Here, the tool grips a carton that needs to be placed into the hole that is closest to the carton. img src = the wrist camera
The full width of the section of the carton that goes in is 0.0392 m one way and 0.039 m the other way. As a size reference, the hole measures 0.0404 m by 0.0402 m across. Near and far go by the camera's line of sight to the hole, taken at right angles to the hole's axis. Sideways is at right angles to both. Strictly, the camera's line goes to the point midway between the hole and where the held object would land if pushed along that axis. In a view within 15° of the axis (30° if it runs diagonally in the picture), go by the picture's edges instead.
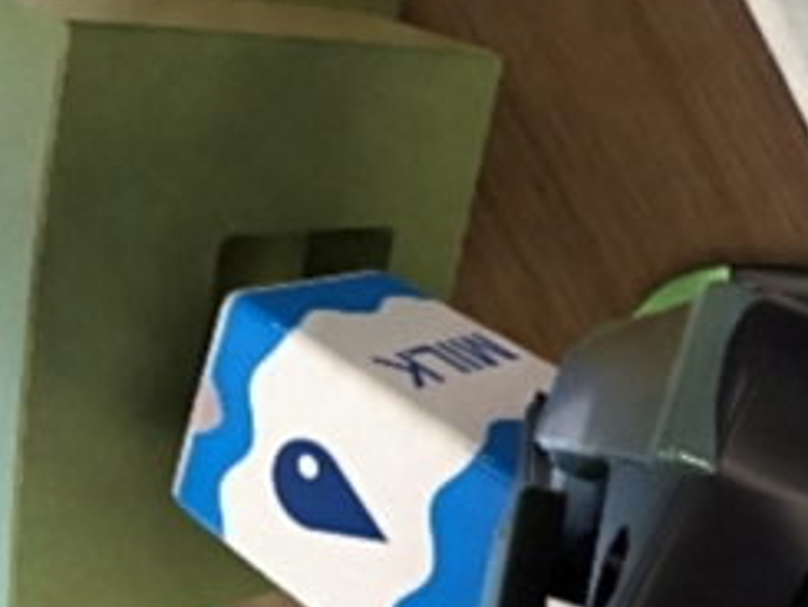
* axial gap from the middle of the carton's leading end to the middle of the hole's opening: 9.4 mm
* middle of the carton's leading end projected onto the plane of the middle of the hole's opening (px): (237, 357)
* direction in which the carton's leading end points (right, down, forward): [-0.78, -0.41, 0.47]
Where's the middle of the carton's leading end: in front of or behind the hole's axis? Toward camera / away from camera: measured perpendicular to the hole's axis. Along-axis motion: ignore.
in front
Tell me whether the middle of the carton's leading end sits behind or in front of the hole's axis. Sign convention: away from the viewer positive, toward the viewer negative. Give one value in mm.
-9.5
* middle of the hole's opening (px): (294, 337)
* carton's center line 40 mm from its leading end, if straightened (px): (440, 489)
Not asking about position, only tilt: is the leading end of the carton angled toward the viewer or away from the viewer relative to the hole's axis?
toward
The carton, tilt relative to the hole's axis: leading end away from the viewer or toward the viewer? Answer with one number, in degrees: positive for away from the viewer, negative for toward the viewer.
-10
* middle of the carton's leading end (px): (271, 379)
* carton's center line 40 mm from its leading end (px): (457, 503)
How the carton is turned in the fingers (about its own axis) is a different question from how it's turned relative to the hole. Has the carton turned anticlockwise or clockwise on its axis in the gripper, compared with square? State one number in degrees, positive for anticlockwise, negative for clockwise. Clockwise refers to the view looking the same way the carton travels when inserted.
2
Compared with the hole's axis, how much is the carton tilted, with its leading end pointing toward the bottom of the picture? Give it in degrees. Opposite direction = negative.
-1
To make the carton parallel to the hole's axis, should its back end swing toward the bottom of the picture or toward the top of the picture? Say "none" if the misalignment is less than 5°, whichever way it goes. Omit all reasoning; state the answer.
none
